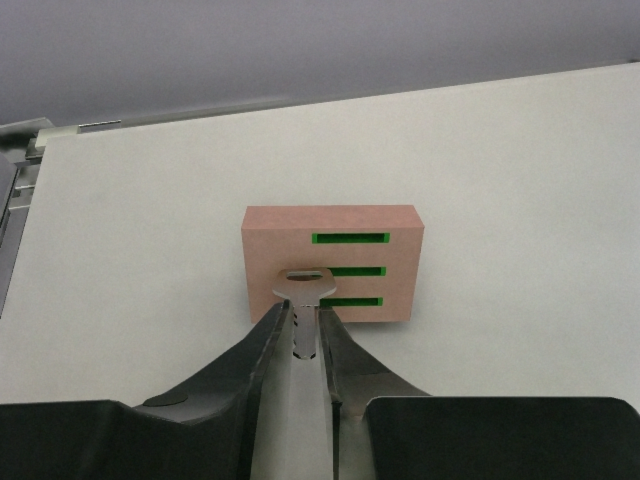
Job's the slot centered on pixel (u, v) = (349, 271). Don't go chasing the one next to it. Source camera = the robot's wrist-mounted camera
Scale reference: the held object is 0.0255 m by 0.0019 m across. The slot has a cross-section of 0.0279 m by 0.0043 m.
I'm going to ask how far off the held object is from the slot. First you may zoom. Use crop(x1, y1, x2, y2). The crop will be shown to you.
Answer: crop(160, 230, 390, 460)
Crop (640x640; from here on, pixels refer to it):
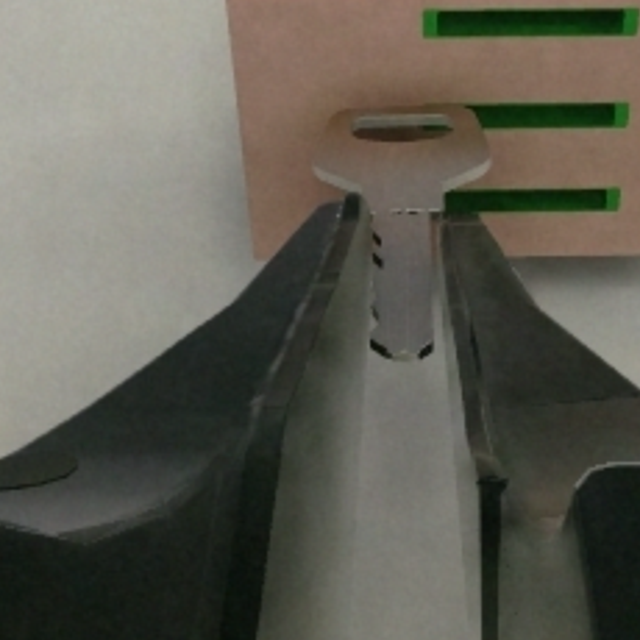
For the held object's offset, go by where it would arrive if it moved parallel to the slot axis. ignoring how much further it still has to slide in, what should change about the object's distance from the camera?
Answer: make it farther
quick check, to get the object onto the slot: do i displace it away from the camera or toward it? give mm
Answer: away from the camera, 4.8 mm
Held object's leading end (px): (402, 110)
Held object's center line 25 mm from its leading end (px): (401, 214)
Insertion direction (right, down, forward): [-0.03, -0.50, 0.86]
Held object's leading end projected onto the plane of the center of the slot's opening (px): (402, 100)
